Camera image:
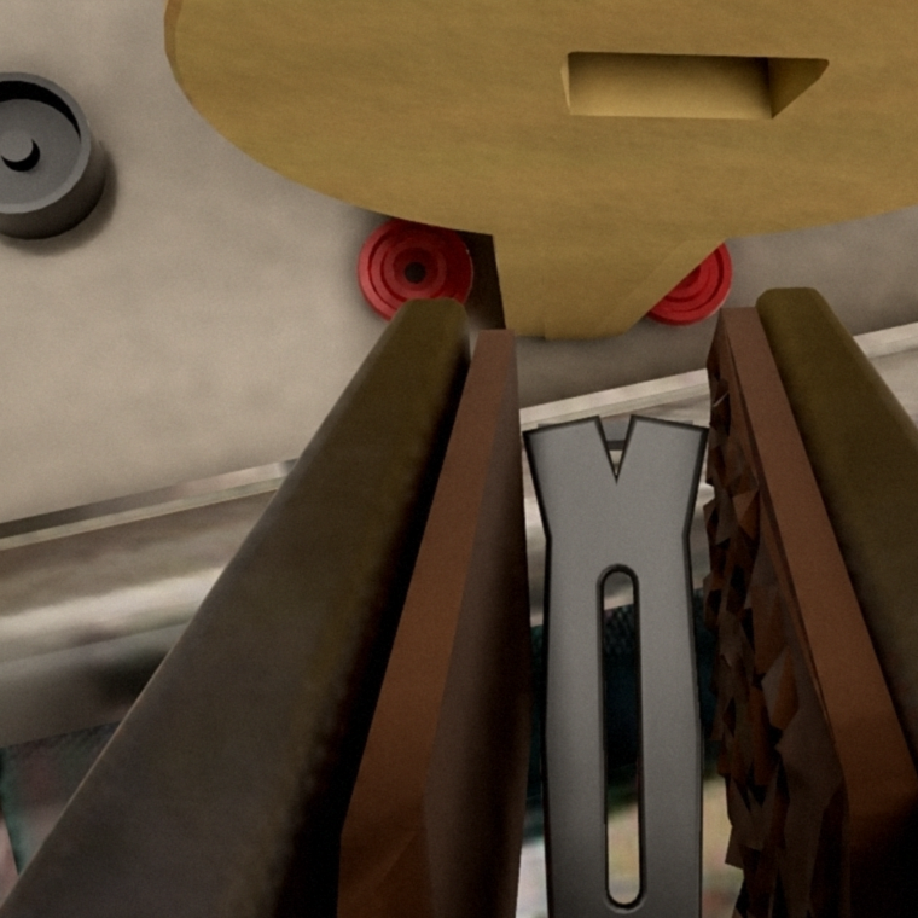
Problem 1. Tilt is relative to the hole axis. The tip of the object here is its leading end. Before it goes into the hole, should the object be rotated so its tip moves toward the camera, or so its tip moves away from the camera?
It should be rotated so its tip moves toward the camera.
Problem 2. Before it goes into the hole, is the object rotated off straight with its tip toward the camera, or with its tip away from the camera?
It's rotated with its tip away from the camera.
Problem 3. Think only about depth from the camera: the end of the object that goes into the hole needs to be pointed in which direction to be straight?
Toward the camera
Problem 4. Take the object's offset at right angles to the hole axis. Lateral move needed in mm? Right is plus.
5.7 mm
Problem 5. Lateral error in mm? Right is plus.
-5.7 mm
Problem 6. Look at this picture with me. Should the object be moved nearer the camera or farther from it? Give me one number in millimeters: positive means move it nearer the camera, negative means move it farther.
-2.7 mm
